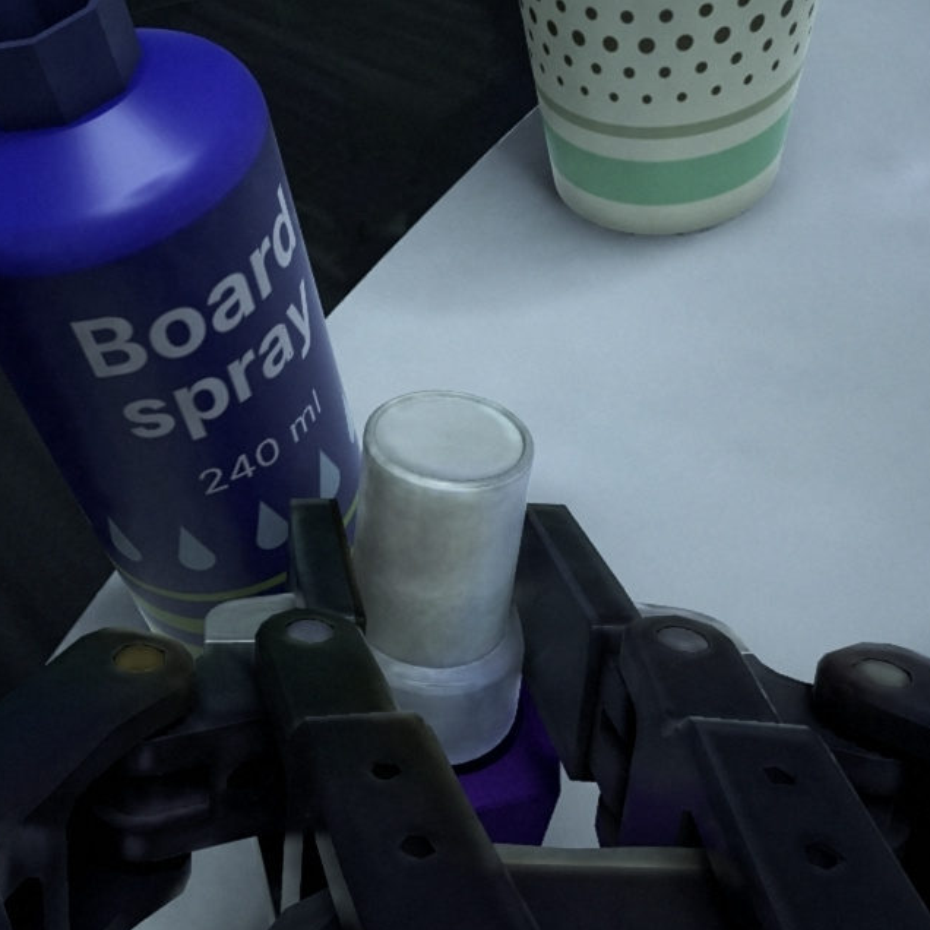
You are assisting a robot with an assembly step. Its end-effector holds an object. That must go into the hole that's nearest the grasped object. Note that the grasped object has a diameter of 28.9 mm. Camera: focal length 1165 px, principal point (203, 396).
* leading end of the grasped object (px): (416, 689)
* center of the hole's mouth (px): (421, 692)
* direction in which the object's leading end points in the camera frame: [0.01, 0.83, 0.56]
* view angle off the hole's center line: 42 deg
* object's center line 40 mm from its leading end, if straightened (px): (464, 481)
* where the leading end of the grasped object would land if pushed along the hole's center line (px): (414, 699)
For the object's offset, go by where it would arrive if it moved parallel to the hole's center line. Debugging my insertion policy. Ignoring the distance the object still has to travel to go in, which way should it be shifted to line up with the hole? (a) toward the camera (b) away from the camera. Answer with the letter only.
b
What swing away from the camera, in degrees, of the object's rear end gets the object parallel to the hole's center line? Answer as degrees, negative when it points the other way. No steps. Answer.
0
